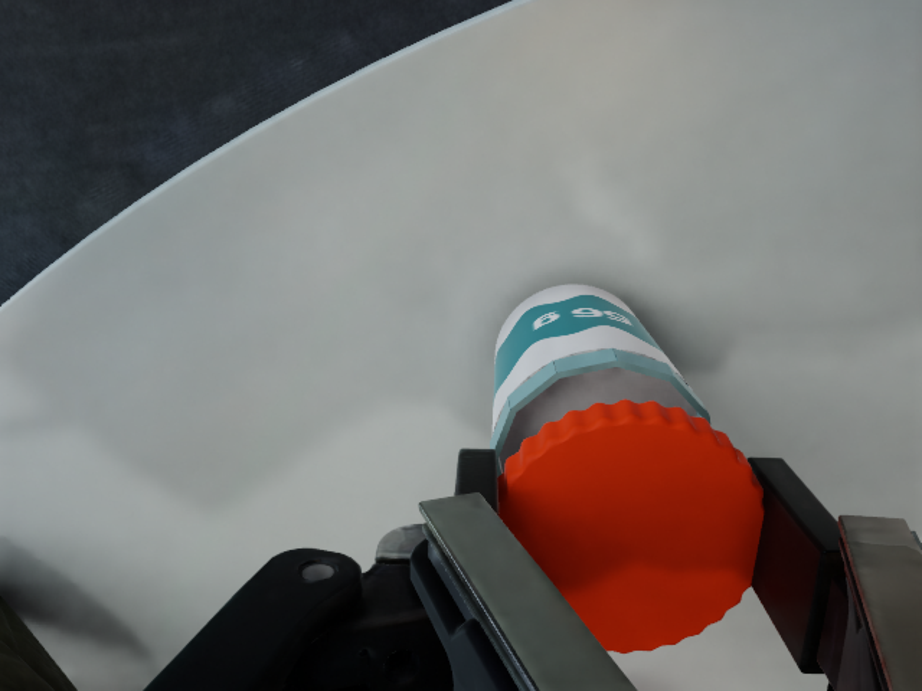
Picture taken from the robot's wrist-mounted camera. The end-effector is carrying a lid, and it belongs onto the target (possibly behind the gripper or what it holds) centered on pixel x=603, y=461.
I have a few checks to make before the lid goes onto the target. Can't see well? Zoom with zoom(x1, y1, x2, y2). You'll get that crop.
zoom(380, 251, 820, 691)
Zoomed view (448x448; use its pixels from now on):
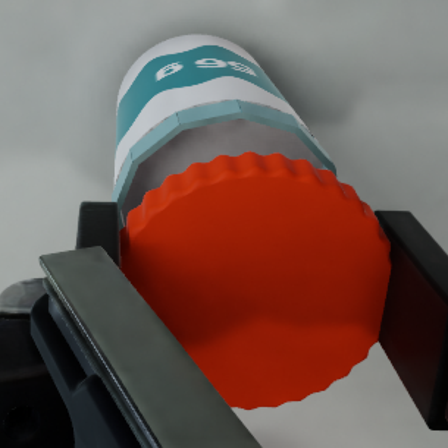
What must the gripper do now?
Tilt the lid's rear end 4° away from the viewer, pivoting on its leading end. Shift the lid 4.3 mm toward the viewer. Then guide it straight on.
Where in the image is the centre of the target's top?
[227, 214]
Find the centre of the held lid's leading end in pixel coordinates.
[245, 274]
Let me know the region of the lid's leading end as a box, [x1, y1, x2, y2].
[108, 150, 385, 384]
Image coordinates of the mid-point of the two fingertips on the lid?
[240, 246]
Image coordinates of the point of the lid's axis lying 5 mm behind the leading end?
[249, 289]
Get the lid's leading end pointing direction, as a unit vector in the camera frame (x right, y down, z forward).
[0.02, -0.37, 0.93]
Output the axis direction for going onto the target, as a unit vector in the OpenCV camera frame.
[-0.02, -0.43, 0.90]
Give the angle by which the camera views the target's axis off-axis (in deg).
35°
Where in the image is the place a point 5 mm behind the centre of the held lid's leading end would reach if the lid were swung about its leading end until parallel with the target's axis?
[250, 291]
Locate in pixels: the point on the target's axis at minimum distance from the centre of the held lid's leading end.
[240, 256]
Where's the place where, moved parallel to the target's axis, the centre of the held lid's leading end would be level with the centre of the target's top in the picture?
[232, 231]
